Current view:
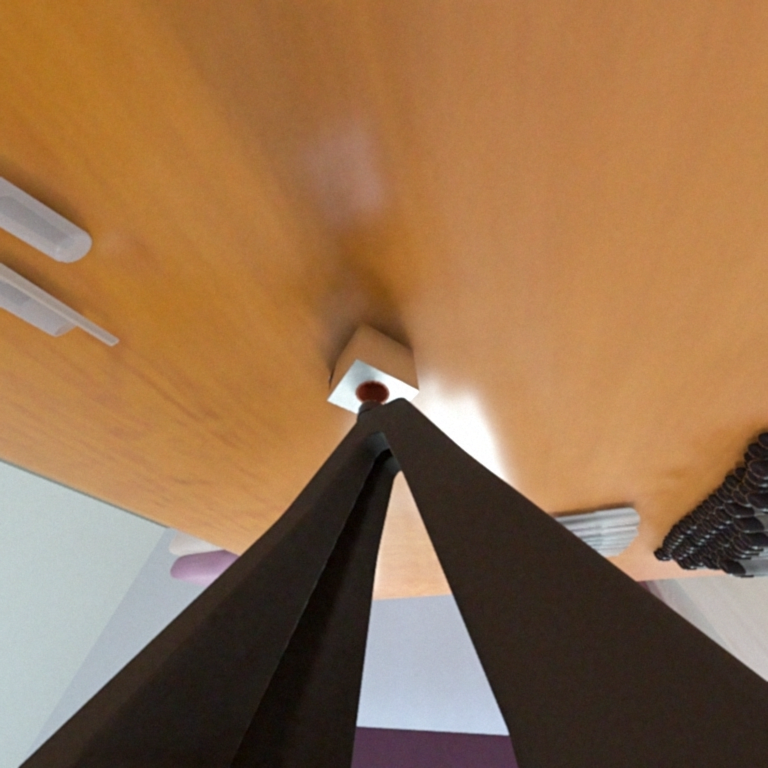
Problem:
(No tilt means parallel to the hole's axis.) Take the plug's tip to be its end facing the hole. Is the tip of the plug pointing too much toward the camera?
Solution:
No

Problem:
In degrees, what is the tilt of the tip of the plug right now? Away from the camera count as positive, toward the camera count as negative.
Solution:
+10°

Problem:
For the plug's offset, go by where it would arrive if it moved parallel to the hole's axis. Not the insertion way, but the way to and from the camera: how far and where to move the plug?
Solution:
4.0 mm closer to the camera

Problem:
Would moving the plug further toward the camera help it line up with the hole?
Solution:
Yes
